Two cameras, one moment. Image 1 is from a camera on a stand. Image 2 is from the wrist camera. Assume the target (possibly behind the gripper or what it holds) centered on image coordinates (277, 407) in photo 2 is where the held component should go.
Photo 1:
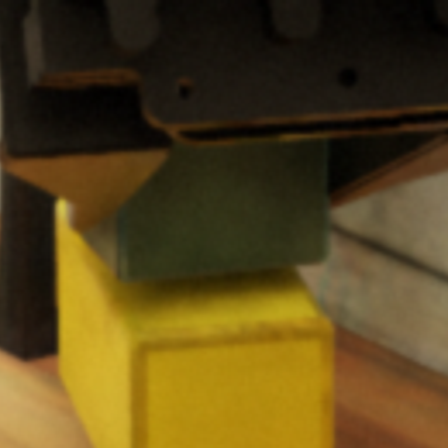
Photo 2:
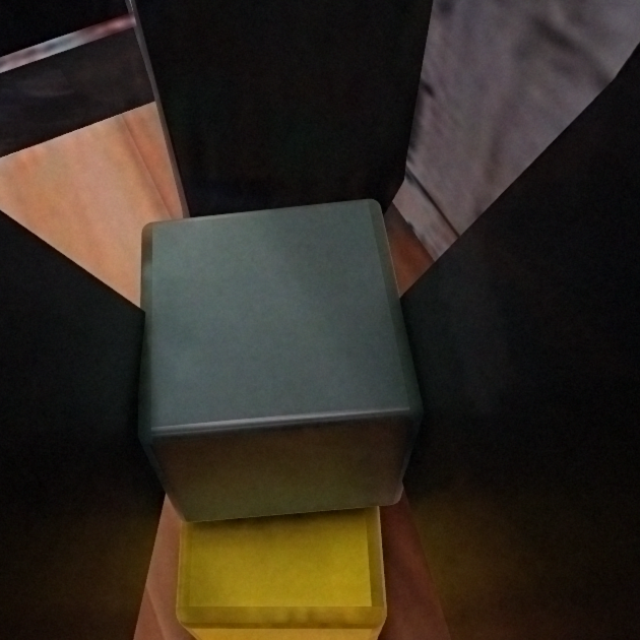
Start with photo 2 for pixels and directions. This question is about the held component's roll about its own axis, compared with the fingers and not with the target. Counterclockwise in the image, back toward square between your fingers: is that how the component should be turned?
No

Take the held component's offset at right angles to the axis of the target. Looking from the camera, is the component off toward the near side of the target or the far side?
Near side

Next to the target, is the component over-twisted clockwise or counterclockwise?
counterclockwise

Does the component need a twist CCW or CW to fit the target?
It needs a 5° twist CW.

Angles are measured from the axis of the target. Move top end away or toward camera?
toward
